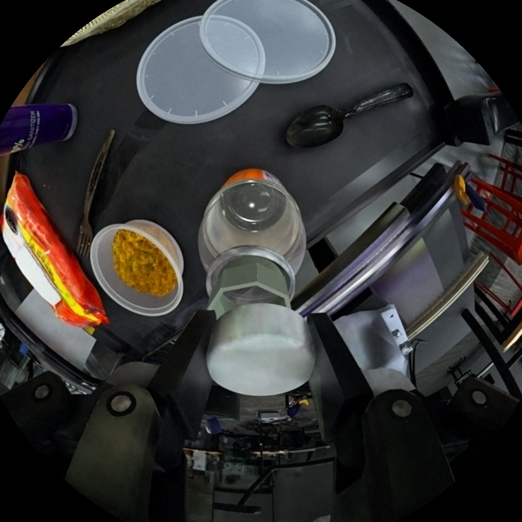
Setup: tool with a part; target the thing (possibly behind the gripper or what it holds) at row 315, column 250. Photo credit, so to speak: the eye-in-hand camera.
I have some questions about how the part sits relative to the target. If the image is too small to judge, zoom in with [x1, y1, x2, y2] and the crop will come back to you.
[150, 210, 340, 400]
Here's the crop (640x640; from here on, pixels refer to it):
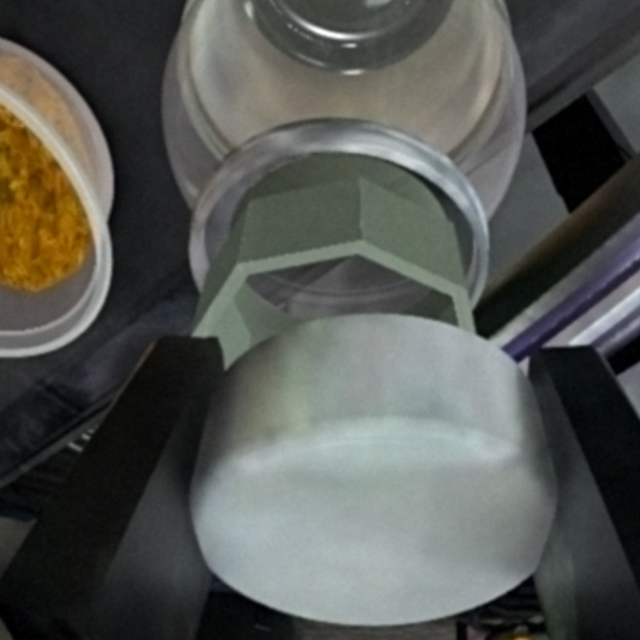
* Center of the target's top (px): (338, 355)
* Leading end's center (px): (374, 440)
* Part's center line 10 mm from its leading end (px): (375, 519)
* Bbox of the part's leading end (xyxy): [206, 311, 539, 529]
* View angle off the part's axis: 50°
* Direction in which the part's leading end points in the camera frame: [-0.01, -0.46, 0.89]
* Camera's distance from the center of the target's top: 6.8 cm
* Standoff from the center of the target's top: 4.2 mm
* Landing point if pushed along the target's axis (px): (373, 409)
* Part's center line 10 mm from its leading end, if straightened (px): (376, 524)
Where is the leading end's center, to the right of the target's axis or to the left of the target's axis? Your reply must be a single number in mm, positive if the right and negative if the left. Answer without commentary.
3.5
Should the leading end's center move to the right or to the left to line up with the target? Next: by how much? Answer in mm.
3.5 mm left
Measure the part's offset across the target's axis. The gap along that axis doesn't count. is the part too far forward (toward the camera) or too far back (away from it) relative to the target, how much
too far back, 8.6 mm
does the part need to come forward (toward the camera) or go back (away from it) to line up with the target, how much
forward, 8.6 mm
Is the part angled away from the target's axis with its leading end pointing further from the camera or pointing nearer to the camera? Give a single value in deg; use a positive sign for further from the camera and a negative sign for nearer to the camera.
5
